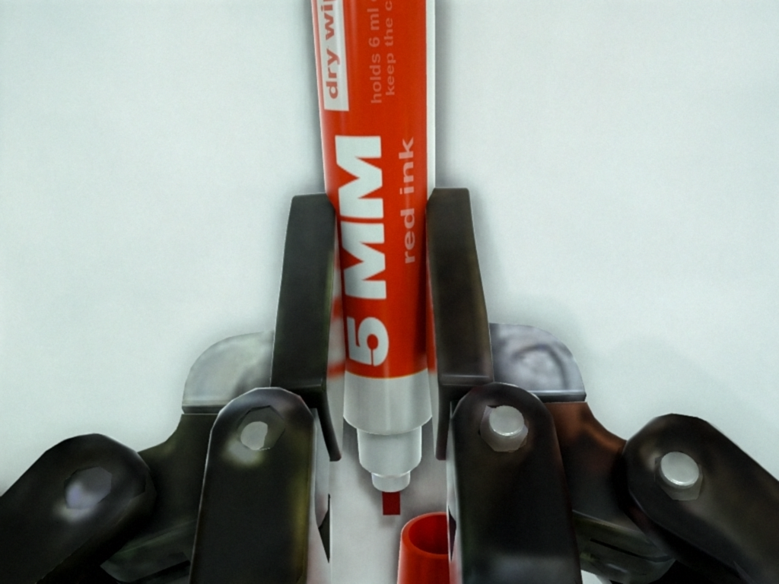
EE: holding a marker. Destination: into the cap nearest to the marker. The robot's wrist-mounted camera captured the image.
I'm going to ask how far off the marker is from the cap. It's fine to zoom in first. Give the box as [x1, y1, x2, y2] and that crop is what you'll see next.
[280, 334, 530, 584]
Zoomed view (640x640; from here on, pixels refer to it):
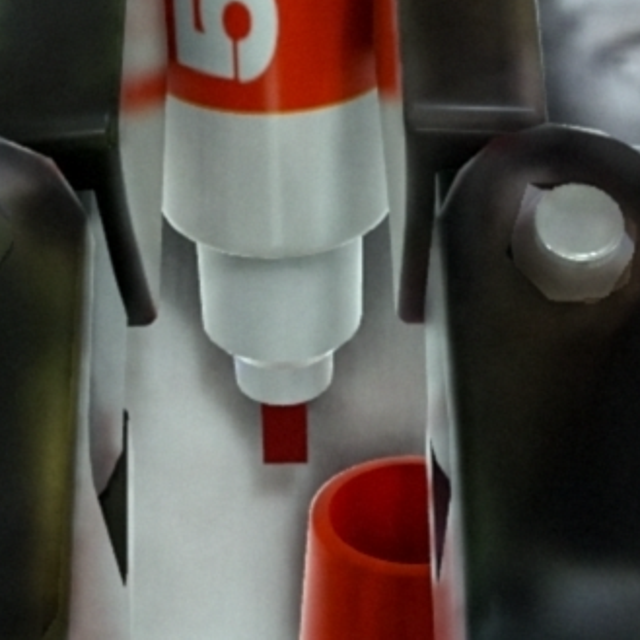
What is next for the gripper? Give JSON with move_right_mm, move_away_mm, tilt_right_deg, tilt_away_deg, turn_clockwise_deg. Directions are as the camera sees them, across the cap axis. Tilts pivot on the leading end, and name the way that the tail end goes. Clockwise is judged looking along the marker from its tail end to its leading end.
{"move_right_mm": 9.0, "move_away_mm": -2.9, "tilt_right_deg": 0, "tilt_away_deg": 4, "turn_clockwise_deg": 0}
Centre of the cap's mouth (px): (413, 511)
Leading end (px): (286, 450)
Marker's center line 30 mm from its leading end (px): (272, 75)
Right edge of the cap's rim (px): (498, 510)
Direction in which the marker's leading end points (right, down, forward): [0.03, 0.94, 0.34]
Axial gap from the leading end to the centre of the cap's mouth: 3.2 mm
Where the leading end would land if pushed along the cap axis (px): (287, 489)
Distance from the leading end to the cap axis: 9.5 mm
